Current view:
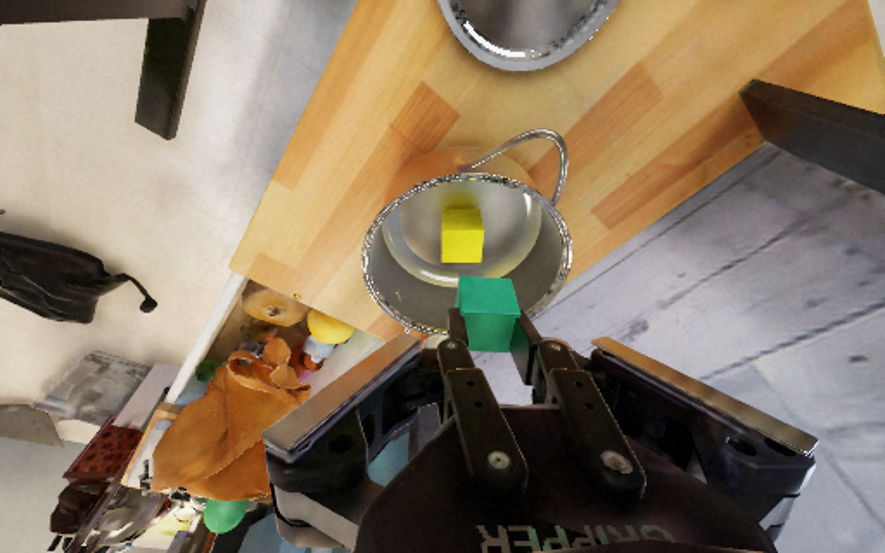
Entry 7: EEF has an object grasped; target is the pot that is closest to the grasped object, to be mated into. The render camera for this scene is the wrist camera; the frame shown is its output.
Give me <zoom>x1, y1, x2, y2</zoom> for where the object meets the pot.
<zoom>270, 0, 700, 430</zoom>
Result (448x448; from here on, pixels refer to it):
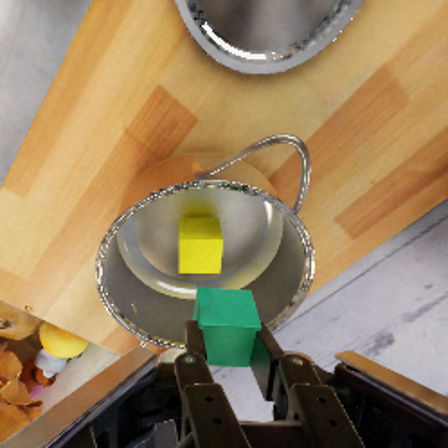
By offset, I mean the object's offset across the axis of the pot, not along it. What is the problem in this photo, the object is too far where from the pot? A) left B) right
B
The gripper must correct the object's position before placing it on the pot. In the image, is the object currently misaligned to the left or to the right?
To the right
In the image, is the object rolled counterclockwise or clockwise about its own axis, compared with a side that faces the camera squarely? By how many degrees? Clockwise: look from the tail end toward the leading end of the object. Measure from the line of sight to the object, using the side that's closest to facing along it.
15 degrees clockwise
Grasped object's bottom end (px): (220, 308)
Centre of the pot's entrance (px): (203, 284)
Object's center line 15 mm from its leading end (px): (223, 327)
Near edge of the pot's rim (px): (190, 189)
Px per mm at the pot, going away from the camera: 1.3
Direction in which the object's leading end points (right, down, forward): [0.00, -0.60, 0.80]
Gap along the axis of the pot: 21.5 mm
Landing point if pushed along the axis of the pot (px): (216, 284)
